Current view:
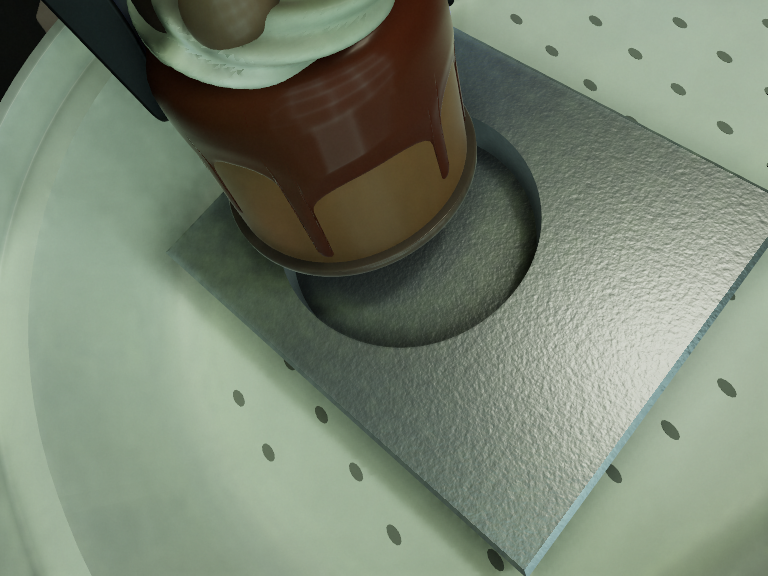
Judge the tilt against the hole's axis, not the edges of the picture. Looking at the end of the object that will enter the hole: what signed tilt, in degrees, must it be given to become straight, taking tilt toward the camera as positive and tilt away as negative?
-5°
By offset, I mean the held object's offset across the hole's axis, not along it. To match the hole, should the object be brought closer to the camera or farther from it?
Closer
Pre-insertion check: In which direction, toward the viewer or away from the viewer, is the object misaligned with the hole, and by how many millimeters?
Away from the viewer, 16.9 mm
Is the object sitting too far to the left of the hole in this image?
Yes
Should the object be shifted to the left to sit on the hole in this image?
No
